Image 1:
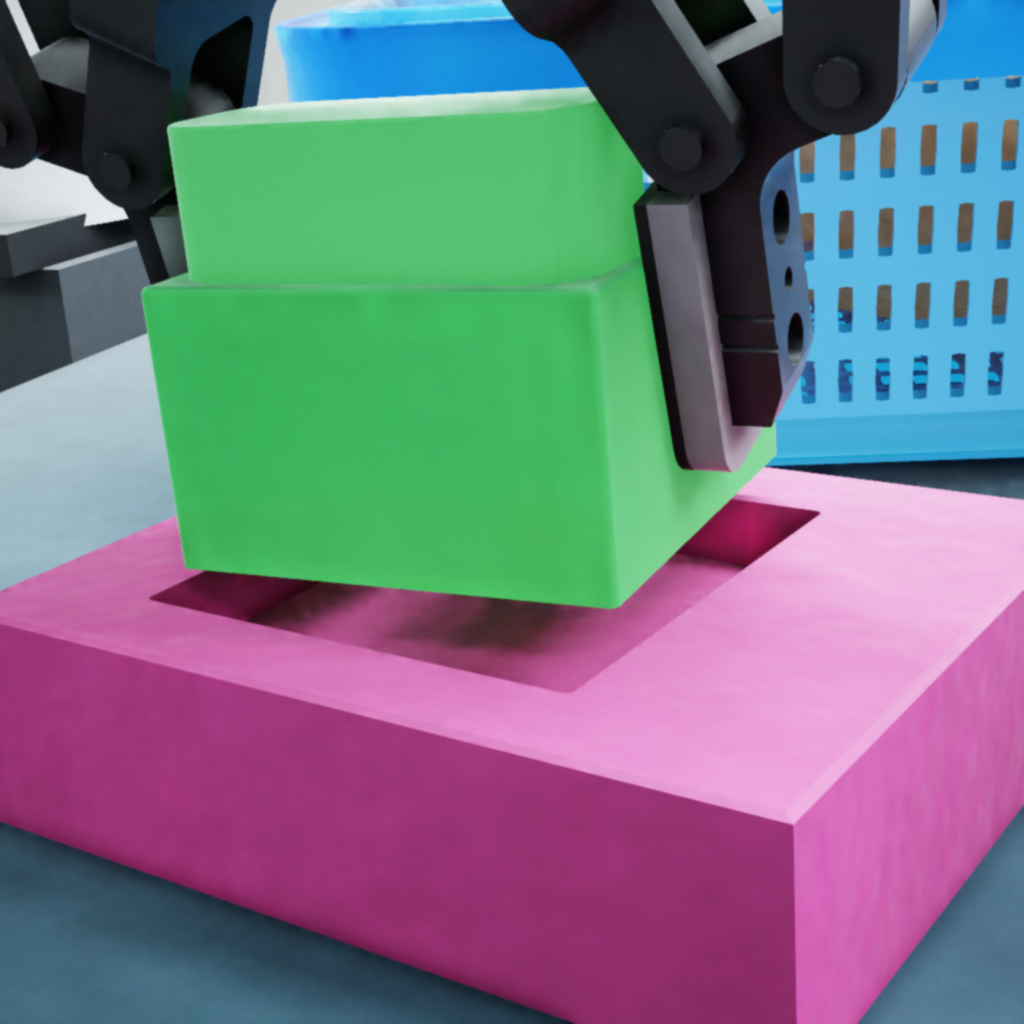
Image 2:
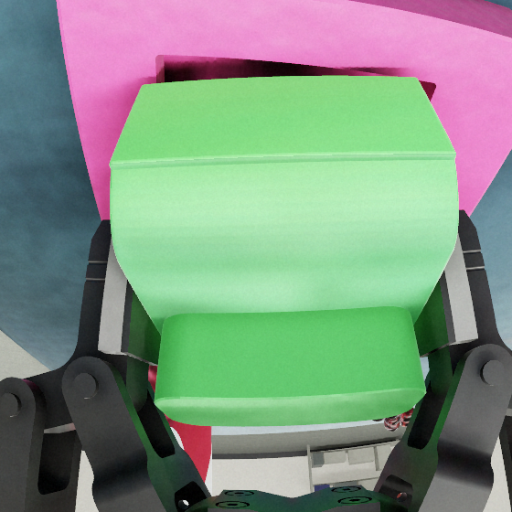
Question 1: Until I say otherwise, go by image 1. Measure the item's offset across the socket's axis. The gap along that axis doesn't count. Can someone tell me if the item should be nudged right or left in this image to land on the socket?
It should be nudged left.
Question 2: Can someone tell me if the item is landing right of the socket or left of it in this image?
It's landing right of it.
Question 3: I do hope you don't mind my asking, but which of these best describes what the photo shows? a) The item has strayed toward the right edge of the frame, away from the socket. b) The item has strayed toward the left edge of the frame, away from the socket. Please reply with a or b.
a
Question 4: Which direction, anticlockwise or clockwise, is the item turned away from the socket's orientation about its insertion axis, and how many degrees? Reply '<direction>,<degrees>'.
anticlockwise,9
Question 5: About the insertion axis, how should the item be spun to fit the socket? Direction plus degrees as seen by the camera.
CW 9°
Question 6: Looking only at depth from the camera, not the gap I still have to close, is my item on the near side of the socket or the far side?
It's on the far side.
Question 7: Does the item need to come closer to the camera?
Yes.
